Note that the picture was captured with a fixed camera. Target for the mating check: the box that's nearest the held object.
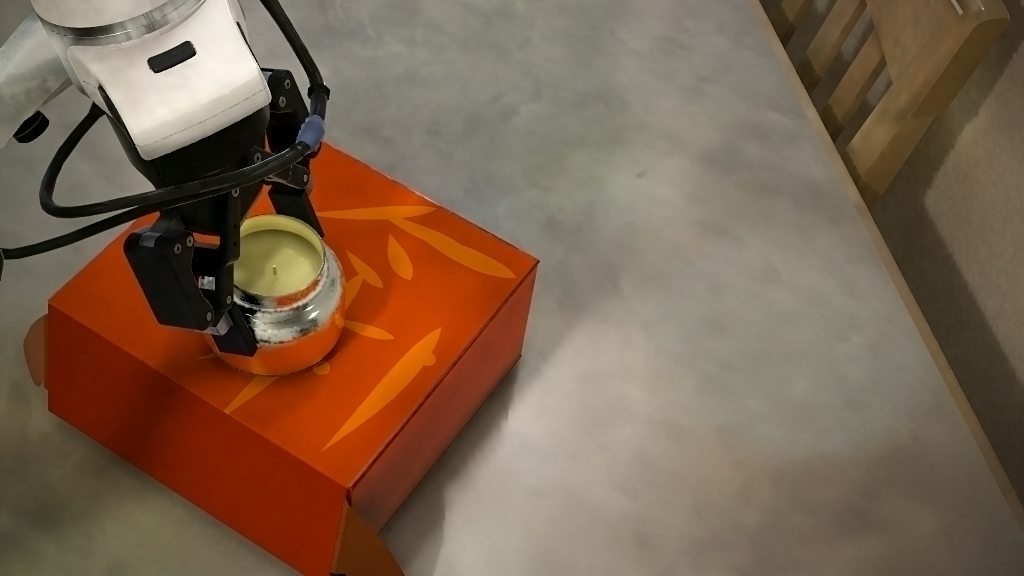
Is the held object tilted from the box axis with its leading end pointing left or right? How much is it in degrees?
left, 0.4 degrees
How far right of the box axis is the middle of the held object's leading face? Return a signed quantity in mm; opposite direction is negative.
-3.2
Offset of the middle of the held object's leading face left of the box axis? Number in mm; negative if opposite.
3.2
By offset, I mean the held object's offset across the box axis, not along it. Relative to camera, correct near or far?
Far
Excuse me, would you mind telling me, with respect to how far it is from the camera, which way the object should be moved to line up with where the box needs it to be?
Farther from the camera
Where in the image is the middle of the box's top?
[278, 302]
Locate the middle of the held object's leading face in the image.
[273, 320]
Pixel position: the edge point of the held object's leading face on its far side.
[271, 265]
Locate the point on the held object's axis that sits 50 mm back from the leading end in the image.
[271, 266]
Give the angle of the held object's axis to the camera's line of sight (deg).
36.2 degrees
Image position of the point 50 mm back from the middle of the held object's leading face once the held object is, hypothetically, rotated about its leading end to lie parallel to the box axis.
[271, 266]
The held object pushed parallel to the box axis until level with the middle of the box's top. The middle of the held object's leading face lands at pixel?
[273, 323]
